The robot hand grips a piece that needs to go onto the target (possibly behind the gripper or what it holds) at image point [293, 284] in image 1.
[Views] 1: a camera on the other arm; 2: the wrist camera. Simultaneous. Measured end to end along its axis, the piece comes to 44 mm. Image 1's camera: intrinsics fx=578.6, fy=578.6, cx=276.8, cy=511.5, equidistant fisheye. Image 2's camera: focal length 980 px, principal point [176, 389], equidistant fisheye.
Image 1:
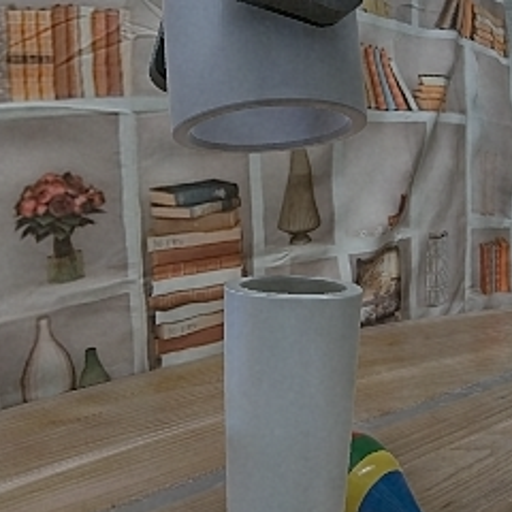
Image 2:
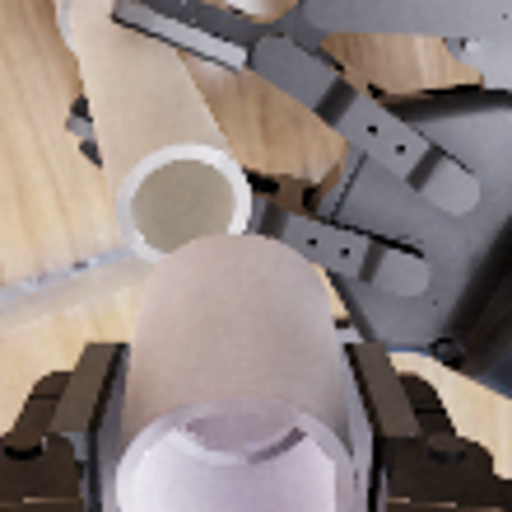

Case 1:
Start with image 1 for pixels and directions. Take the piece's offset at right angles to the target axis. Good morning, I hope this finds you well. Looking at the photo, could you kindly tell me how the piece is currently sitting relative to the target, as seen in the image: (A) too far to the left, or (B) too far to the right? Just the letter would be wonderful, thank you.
A

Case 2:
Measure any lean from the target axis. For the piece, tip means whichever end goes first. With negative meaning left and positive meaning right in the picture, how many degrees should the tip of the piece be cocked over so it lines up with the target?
-5°

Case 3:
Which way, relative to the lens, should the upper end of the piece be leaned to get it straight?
Toward the lens

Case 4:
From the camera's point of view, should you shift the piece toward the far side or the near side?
The far side

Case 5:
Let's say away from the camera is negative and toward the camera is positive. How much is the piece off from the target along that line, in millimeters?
+6.4 mm

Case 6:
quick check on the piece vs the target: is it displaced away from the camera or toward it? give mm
toward the camera, 6.4 mm
